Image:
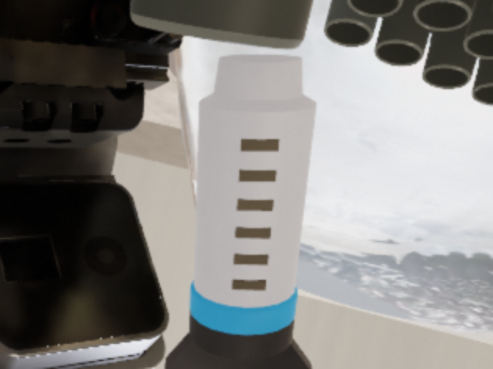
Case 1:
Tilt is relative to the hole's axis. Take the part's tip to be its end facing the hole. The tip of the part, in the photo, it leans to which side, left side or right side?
left

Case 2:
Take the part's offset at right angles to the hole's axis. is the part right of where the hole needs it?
yes
